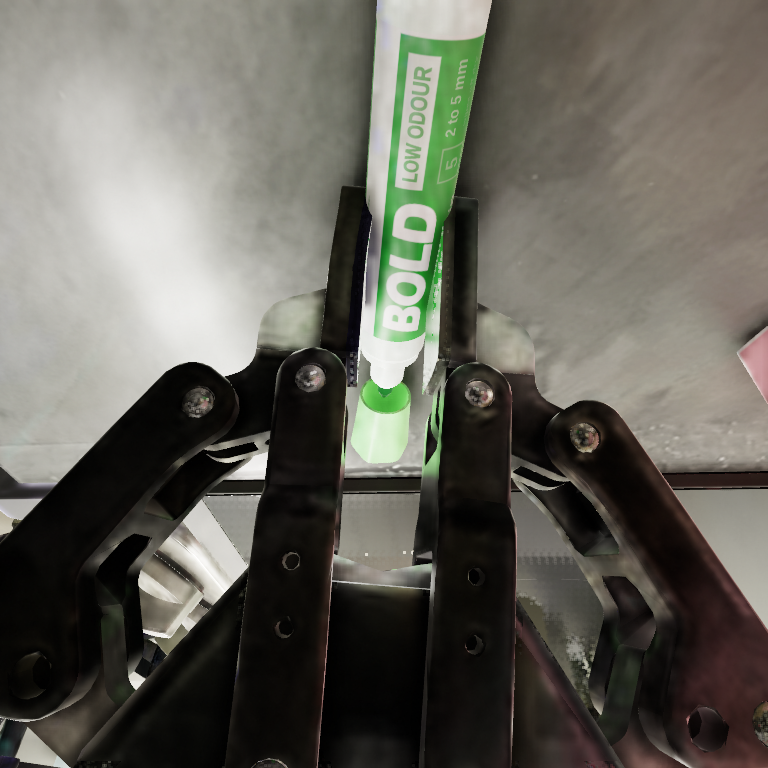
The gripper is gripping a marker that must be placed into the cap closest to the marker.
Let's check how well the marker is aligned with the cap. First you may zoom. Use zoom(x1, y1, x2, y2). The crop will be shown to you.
zoom(320, 320, 440, 440)
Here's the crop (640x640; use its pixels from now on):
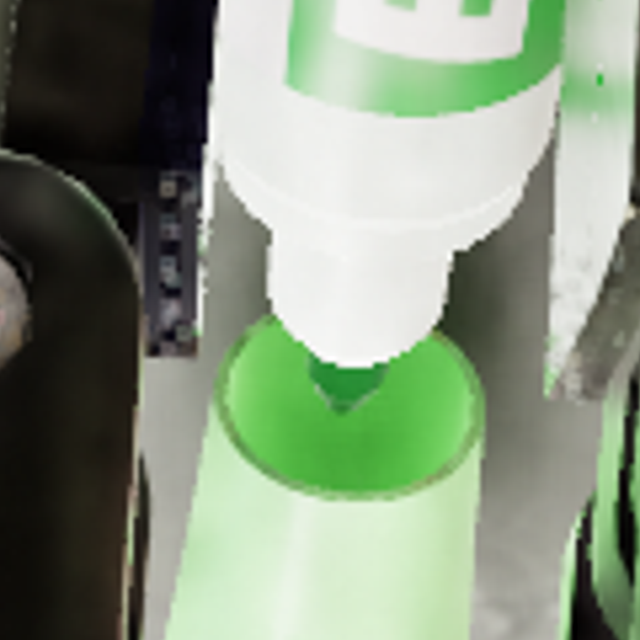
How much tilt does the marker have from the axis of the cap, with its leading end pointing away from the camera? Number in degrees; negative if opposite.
0
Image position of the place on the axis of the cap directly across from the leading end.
(352, 379)
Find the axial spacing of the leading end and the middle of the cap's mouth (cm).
0.16 cm
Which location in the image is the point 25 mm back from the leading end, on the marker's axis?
(384, 66)
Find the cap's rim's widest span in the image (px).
246 px
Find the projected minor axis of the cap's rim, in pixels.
183 px
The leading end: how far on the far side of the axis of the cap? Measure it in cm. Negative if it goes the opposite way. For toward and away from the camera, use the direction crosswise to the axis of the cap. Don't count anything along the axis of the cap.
-0.19
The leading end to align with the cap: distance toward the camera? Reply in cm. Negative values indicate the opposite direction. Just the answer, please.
-0.19
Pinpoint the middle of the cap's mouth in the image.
(349, 398)
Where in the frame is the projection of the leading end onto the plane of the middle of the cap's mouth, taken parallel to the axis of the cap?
(339, 423)
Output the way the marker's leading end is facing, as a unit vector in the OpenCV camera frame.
[-0.08, 0.67, 0.74]
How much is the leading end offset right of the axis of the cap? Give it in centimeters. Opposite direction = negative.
-0.04
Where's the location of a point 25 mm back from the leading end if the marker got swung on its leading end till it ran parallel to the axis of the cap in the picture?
(386, 64)
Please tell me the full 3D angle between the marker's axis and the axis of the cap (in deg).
0°
